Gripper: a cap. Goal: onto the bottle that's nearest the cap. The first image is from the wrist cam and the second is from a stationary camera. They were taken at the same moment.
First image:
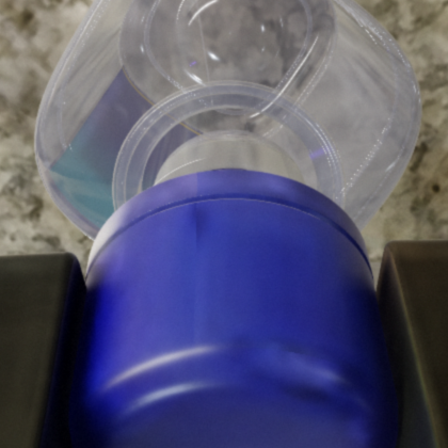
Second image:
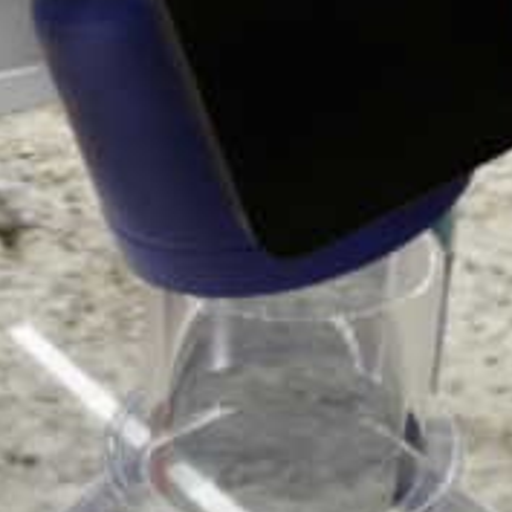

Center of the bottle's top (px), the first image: x=231, y=255
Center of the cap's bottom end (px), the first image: x=230, y=279
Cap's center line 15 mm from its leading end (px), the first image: x=233, y=391
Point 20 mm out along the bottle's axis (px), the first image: x=231, y=347
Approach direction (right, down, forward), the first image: [-0.07, -0.42, 0.91]
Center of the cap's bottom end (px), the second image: x=295, y=182
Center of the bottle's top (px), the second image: x=294, y=251
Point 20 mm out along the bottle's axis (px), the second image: x=299, y=13
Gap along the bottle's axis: 6.1 mm
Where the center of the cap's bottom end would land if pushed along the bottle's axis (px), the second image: x=293, y=250
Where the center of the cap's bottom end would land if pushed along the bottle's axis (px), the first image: x=230, y=255
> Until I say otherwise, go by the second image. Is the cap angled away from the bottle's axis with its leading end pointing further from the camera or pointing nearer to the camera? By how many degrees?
Further, 7°
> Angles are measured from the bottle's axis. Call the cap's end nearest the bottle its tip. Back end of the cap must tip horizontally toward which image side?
Right
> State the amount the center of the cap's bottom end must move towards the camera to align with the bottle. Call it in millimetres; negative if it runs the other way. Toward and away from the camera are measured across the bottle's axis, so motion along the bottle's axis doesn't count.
0.0
